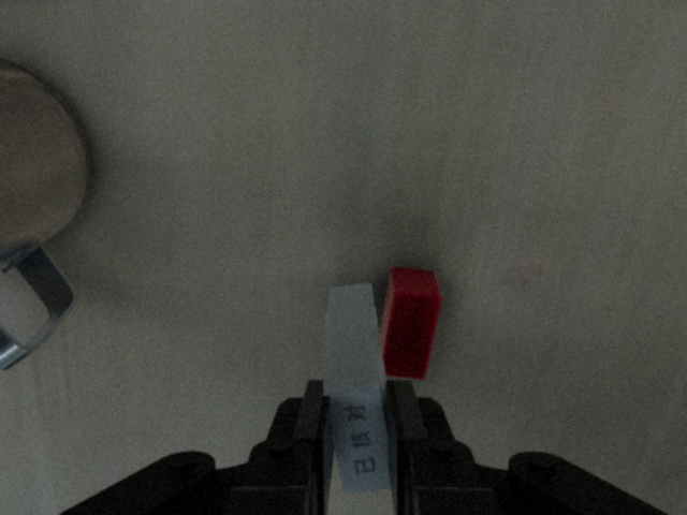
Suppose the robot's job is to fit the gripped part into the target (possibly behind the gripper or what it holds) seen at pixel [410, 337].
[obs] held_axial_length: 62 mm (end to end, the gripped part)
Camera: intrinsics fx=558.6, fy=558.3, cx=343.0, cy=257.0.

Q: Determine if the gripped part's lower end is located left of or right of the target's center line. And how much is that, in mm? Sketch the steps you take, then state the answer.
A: Leading end at [357, 327], target at [410, 337]
Gap along the axis ≈ 3.0 mm
Pushed straight in, it lands at [357, 323]
Its miss has a component of 51.4 px left
Scale that way ≈ 2.7 px/mm
Offset = 51.4 / 2.7 = 19.0 mm
Answer: 19.0 mm left
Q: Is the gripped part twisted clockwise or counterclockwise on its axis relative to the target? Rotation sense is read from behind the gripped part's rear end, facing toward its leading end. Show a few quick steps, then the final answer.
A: Across its leading end, its midline runs from [337, 330] to [377, 325]
Matched to the target, that would run from [336, 325] to [377, 330]
So it's rolled about 16° counterclockwise
Answer: counterclockwise
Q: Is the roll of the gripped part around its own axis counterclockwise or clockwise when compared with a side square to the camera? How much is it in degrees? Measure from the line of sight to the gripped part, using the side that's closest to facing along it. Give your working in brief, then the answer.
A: Across its leading end, its midline runs from [337, 330] to [377, 325]
Square to the camera, that would run from [336, 328] to [377, 327]
So it's rolled about 7° counterclockwise
Answer: 7 degrees counterclockwise
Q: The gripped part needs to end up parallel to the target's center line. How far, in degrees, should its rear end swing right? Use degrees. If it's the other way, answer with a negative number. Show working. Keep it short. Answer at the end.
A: Leading end at [357, 327]
50 mm back along its center line: [359, 413]
If it were straight, that would be at [357, 419]
The difference has a component of 2.8 px right
At about 3.54 px/mm, that's 2.8 / 3.54 = 0.8 mm
Its rear end leans asin(0.8 / 50) = 1° that way, so its leading end points left
Answer: -1
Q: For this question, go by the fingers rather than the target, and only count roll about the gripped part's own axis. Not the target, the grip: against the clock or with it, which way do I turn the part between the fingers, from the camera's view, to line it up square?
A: with
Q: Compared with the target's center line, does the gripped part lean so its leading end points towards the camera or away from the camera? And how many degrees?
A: 2 degrees away
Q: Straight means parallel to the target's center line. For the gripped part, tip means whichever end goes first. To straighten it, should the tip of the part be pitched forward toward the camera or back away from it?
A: The tip should be pitched forward toward the camera.
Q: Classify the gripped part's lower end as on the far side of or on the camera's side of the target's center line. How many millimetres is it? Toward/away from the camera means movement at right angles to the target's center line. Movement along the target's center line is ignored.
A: 7.6 mm to the camera's side
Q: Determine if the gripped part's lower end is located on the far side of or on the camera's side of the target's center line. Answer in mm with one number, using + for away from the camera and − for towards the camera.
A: -7.6
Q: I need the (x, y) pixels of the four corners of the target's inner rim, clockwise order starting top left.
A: [396, 293], [439, 298], [422, 378], [382, 373]
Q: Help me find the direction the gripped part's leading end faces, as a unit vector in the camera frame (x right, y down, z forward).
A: [0.01, -0.37, 0.93]
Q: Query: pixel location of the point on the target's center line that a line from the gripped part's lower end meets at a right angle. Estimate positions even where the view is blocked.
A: [410, 341]
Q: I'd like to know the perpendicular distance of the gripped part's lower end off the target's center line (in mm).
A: 20.5
